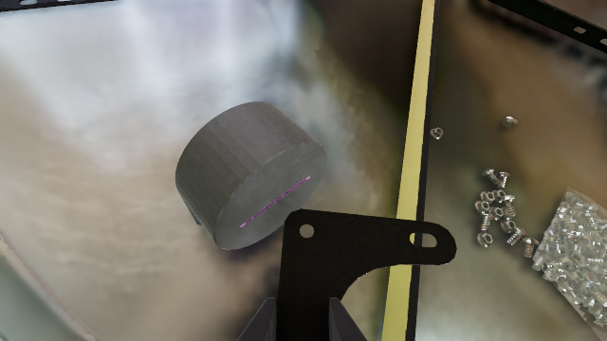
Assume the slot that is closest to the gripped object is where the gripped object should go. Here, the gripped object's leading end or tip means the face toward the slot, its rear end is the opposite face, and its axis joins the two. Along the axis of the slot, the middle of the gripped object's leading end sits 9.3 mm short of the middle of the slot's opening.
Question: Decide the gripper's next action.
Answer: It's lined up and straight, so slide it straight in.
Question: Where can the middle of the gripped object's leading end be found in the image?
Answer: (290, 212)
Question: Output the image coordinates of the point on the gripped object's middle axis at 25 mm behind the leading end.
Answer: (328, 254)
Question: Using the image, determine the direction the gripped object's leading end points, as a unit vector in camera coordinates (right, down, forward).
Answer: [-0.65, -0.64, 0.40]
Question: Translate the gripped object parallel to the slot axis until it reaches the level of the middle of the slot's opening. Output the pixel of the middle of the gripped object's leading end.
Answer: (277, 199)
